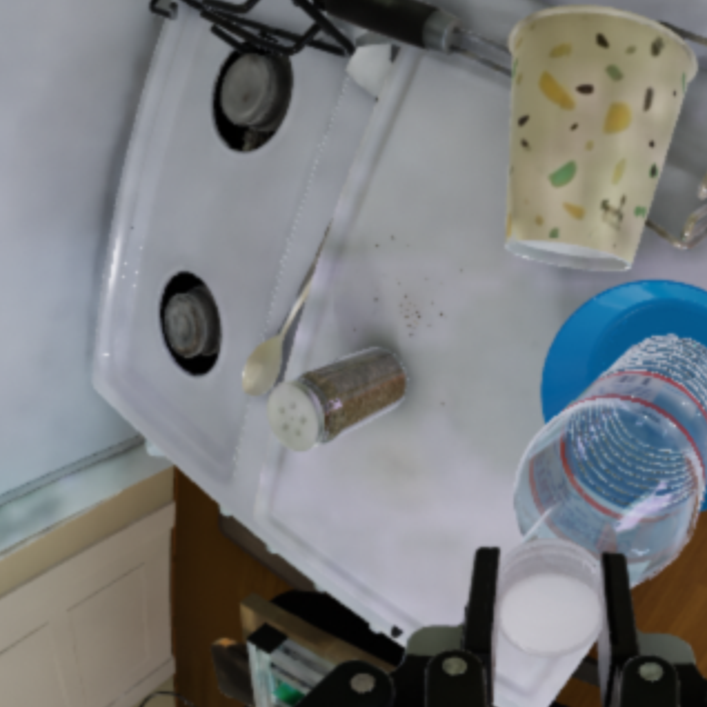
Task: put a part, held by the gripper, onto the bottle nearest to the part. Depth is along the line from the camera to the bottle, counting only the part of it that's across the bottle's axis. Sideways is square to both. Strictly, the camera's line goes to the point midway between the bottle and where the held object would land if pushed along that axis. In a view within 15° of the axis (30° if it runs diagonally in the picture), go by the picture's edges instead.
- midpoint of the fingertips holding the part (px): (549, 579)
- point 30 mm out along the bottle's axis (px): (519, 626)
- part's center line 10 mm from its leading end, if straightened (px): (535, 604)
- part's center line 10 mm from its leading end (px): (550, 606)
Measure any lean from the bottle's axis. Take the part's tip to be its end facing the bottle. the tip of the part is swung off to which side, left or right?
left
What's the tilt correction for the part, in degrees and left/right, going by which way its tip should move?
18° right
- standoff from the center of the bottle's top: 9 mm
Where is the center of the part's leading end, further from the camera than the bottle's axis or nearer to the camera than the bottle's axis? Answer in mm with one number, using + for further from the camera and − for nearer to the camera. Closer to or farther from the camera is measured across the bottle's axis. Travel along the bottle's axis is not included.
1
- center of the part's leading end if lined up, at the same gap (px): (549, 582)
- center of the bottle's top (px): (560, 565)
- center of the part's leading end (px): (549, 584)
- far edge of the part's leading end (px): (526, 623)
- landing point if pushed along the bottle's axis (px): (560, 567)
